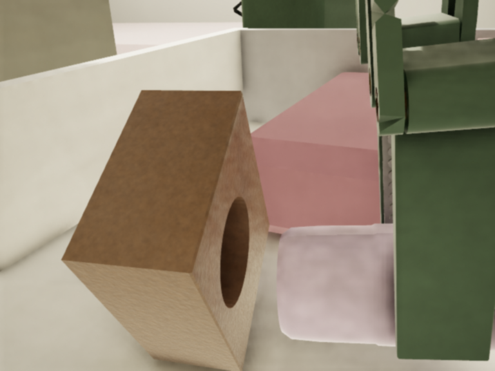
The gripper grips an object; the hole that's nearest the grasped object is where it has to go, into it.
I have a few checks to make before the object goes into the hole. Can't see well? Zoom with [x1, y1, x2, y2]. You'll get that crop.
[160, 91, 440, 371]
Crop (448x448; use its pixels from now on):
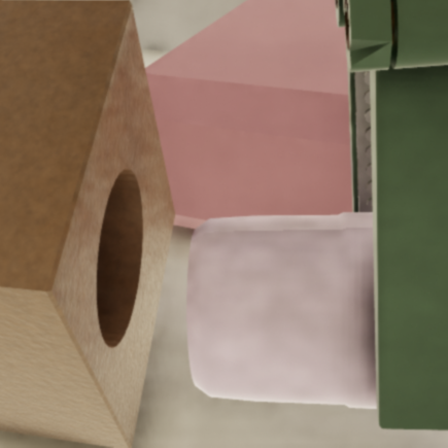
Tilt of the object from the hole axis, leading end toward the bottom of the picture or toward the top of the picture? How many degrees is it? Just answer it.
down, 4.9 deg
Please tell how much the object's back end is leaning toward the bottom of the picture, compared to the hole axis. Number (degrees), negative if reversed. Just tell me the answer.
-4.9
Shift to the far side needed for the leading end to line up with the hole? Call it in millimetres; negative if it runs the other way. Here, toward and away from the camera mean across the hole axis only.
3
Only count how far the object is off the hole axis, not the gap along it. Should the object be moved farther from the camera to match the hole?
Yes
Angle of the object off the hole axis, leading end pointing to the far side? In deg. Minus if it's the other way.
-1.2
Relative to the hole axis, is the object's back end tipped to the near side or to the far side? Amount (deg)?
far side, 1.2 deg
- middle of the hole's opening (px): (122, 256)
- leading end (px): (197, 305)
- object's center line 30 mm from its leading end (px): (345, 307)
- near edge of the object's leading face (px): (185, 306)
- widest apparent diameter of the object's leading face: 167 px
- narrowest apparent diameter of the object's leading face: 20 px
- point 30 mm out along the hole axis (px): (259, 269)
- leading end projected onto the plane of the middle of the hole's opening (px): (114, 297)
